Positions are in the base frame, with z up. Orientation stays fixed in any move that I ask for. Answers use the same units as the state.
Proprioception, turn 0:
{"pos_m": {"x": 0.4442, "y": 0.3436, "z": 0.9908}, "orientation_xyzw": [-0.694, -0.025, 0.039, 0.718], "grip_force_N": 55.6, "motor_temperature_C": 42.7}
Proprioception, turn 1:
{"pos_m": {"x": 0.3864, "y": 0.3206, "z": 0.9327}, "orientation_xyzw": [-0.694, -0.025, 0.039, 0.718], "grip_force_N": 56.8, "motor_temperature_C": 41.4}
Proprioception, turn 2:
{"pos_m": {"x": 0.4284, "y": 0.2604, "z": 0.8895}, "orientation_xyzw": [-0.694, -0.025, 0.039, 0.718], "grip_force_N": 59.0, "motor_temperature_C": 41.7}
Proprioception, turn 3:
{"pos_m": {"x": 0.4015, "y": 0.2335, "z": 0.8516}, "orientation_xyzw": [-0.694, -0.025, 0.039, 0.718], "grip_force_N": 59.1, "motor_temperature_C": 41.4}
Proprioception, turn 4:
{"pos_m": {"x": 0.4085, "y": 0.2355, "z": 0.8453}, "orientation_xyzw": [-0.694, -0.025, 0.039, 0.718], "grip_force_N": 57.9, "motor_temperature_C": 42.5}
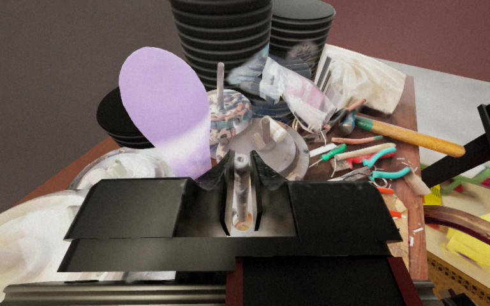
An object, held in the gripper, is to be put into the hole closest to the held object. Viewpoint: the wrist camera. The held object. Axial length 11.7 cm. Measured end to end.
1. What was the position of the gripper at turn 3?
{"x": 0.4015, "y": 0.2335, "z": 0.8516}
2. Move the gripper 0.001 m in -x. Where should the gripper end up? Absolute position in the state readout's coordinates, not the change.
{"x": 0.4075, "y": 0.2355, "z": 0.8453}
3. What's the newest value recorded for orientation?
[-0.694, -0.025, 0.039, 0.718]
